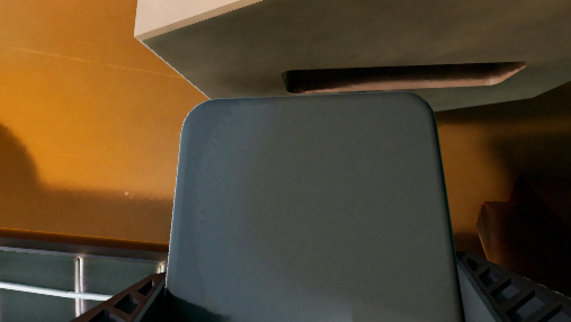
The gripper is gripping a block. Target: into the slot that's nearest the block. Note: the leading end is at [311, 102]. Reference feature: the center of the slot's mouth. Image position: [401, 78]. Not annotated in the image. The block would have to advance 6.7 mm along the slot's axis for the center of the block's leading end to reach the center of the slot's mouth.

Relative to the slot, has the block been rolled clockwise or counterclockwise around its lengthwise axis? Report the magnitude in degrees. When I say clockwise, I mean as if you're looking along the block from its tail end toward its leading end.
counterclockwise, 1 degree
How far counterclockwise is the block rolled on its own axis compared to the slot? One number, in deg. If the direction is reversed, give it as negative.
1
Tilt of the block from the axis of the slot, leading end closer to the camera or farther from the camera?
farther
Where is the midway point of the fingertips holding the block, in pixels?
[317, 304]
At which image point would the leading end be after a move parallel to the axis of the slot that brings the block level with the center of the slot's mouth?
[310, 78]
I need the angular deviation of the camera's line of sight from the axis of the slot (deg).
74 degrees
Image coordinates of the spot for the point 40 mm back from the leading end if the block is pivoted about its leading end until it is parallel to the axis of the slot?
[317, 268]
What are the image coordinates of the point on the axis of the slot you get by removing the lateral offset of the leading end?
[403, 101]
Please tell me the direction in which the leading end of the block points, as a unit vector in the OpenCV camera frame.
[-0.05, -0.93, 0.36]
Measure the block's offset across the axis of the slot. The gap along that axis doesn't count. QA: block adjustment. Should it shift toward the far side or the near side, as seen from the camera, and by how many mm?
Far side, 6.6 mm
